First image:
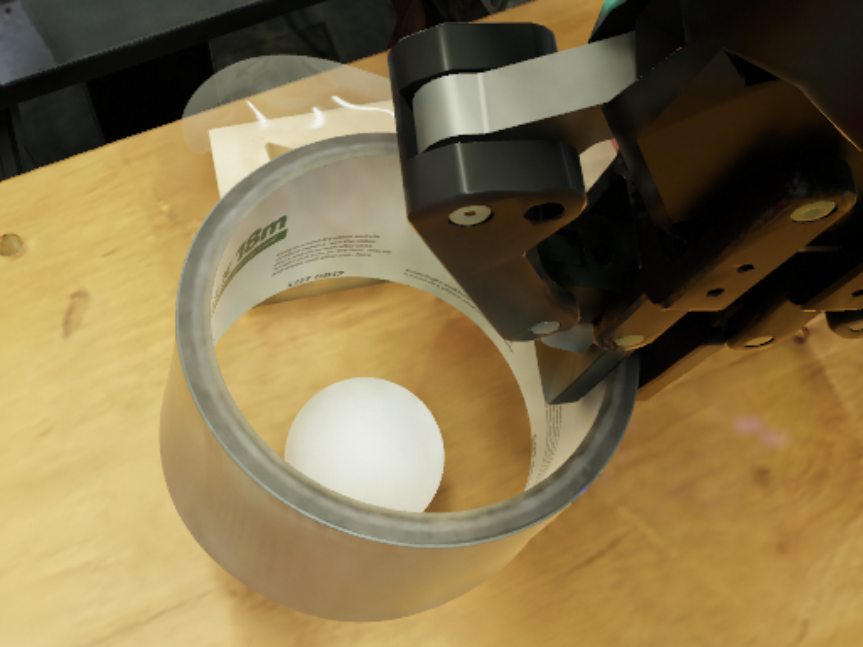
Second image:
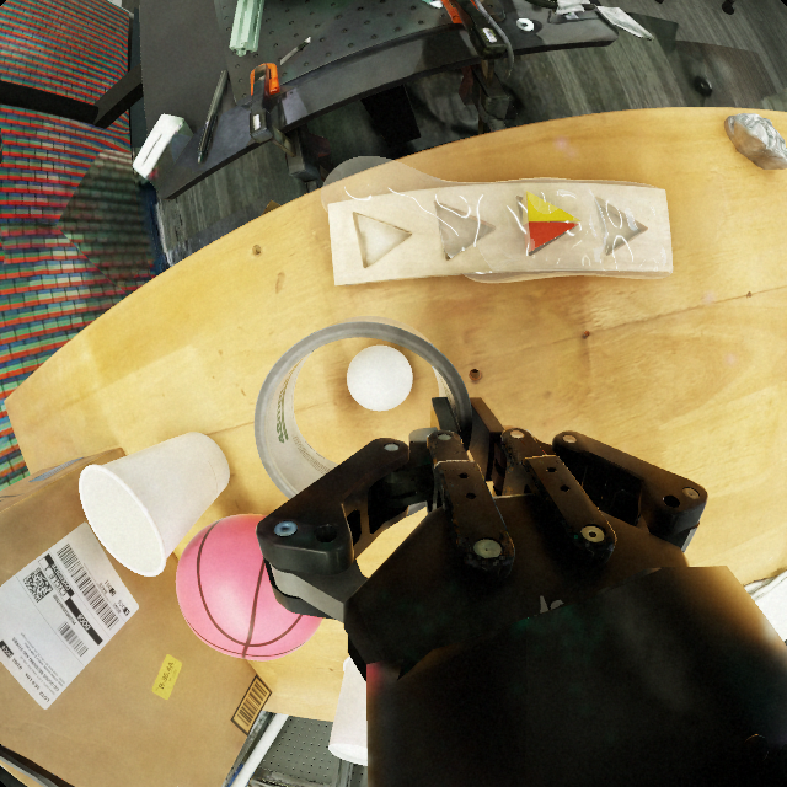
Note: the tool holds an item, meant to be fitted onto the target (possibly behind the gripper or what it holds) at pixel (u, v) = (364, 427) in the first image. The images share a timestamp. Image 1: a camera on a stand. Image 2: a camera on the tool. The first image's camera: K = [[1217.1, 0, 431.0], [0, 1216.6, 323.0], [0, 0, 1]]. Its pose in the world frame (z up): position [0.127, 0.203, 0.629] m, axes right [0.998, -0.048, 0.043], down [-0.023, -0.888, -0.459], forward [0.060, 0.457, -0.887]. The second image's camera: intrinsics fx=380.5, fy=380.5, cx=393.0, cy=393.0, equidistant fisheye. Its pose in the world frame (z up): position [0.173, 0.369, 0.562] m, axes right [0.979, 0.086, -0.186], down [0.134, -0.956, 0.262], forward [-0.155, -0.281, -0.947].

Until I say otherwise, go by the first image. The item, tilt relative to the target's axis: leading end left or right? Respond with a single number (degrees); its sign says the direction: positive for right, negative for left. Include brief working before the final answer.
Leading end at (363, 422)
30 mm back along its center line: (392, 359)
If it were straight, that would be at (362, 364)
The difference has a component of 30.3 px right
At about 4.94 px/mm, that's 30.3 / 4.94 = 6.1 mm
Its rear end leans asin(6.1 / 30) = 12° that way, so its leading end points left
So: -12
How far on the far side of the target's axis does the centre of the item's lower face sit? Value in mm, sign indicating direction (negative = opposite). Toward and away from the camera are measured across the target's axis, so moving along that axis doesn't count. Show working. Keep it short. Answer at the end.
The first image: leading end at (363, 422), target at (364, 427)
The second image: leading end at (364, 400), target at (372, 385)
Let g be the gap along the axis, d the offset away from the first image's camera, and s the offset to the right in the first image
s ≈ -0.2 mm
In the first image it looks 1.2 mm out along the axis: 0.38 g + 0.92 d = 1.2
In the second image it looks 8.4 mm out along the axis: 0.34 g - 0.74 d - 0.58 s = 8.4
Solving: g = 14.3 mm, d = -4.6 mm
So: -4.6
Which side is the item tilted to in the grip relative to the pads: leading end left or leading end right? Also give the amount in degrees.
0°
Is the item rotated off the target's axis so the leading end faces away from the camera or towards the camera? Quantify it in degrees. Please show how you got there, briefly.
Leading end at (363, 422)
30 mm back along its center line: (392, 359)
If it were straight, that would be at (362, 364)
The difference has a component of 5.9 px away from the camera
At about 4.45 px/mm, that's 5.9 / 4.45 = 1.3 mm
Its rear end leans asin(1.3 / 30) = 2° that way, so its leading end points towards the camera
So: Towards, 2°
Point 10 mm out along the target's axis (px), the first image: (363, 410)
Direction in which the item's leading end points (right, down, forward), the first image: [-0.24, 0.49, 0.84]
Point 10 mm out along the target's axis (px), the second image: (367, 390)
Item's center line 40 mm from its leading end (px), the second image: (359, 425)
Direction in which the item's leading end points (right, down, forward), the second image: [-0.02, -0.24, 0.97]
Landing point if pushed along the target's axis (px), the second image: (371, 393)
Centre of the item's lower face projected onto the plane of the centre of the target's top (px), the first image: (363, 445)
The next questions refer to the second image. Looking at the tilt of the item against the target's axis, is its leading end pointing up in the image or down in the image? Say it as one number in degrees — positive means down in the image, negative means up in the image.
1
